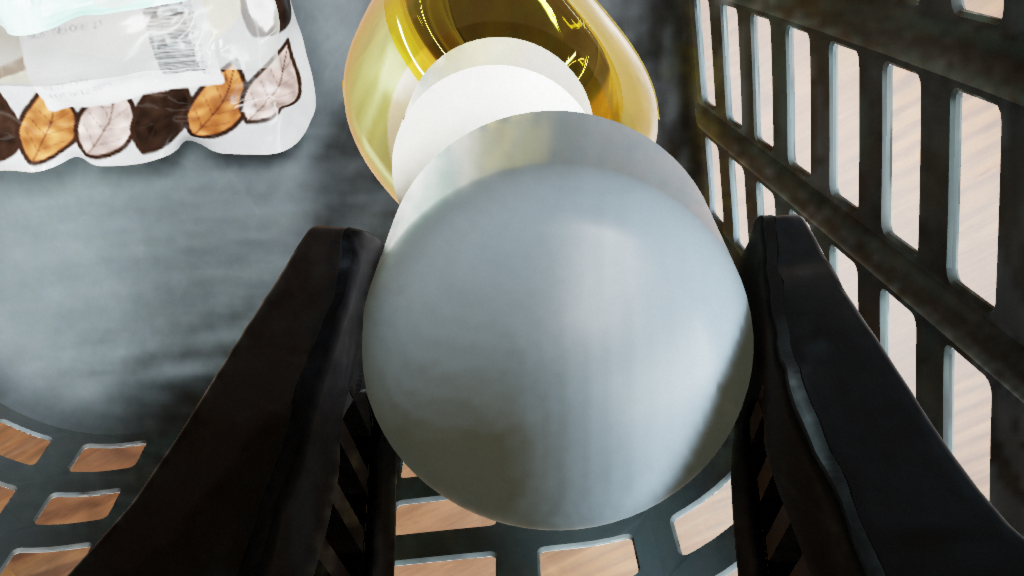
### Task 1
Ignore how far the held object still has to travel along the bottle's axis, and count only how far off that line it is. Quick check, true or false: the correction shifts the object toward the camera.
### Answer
True

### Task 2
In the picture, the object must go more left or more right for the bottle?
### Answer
More left

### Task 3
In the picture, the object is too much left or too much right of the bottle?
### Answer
Too much right
